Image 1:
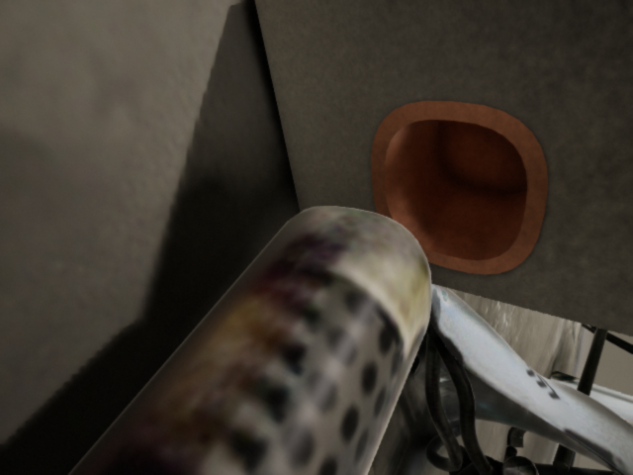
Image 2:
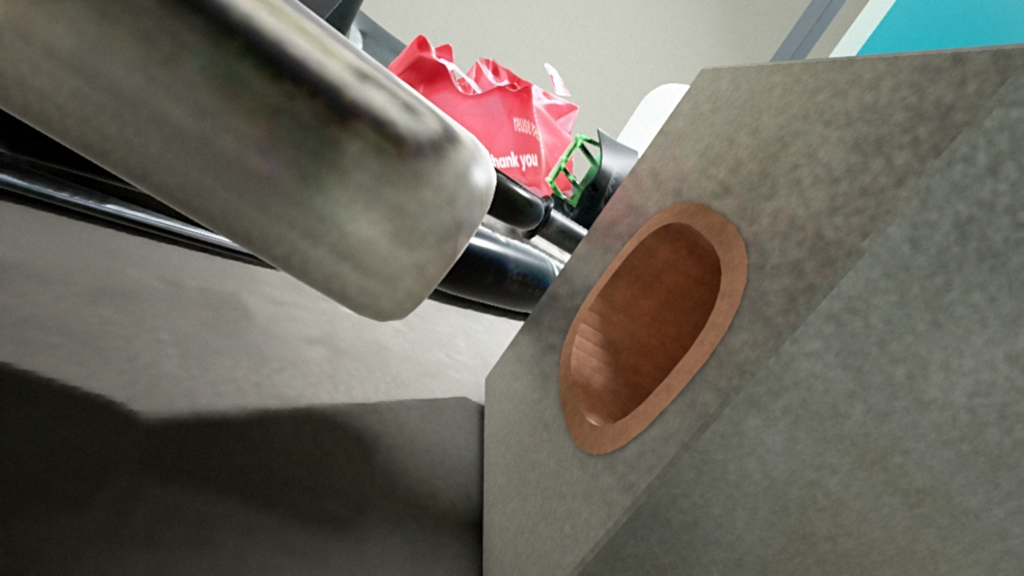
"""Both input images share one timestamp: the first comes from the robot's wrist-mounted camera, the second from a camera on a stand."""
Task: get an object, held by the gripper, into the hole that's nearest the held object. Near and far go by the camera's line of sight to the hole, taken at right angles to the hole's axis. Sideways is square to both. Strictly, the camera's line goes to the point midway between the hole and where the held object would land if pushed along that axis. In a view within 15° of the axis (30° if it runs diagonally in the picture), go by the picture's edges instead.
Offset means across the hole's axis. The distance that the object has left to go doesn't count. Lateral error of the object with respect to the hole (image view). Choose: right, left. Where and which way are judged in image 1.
Left
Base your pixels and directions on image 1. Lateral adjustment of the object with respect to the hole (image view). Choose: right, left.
Right
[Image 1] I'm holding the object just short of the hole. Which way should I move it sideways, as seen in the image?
Right.
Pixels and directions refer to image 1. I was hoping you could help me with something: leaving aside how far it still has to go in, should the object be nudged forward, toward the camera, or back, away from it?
forward
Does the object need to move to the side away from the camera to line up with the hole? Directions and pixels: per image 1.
No
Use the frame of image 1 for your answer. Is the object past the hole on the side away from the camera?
Yes
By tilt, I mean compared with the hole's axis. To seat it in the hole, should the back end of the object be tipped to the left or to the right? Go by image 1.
left
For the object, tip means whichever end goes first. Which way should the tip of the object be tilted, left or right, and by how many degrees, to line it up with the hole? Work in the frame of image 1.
Right, 6 degrees
